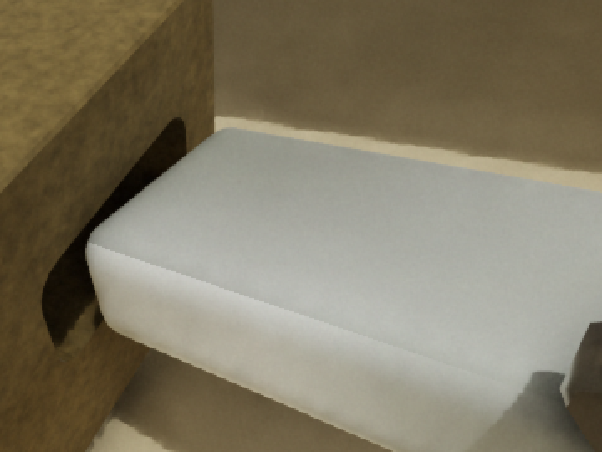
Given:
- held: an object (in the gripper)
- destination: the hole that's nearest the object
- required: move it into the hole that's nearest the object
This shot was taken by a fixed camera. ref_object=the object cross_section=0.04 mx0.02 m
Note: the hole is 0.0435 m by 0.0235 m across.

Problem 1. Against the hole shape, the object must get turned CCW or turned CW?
CCW
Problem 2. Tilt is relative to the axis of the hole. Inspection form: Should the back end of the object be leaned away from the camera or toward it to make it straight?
The back end should be leaned 14° away from the camera.
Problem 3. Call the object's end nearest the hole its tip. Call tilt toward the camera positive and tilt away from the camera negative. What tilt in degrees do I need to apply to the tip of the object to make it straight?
+14°
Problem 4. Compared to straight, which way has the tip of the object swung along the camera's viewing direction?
Away from the camera
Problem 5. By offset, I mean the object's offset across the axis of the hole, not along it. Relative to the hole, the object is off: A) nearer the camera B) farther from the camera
B
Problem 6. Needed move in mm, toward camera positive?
2.2 mm
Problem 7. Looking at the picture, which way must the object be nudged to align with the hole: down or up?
Down
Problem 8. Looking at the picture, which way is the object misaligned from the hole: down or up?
Up
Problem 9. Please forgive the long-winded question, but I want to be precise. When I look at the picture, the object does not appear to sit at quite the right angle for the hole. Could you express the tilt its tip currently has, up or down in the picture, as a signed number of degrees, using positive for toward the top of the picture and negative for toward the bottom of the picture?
-3°
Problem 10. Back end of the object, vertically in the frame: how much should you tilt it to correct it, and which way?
3°, down
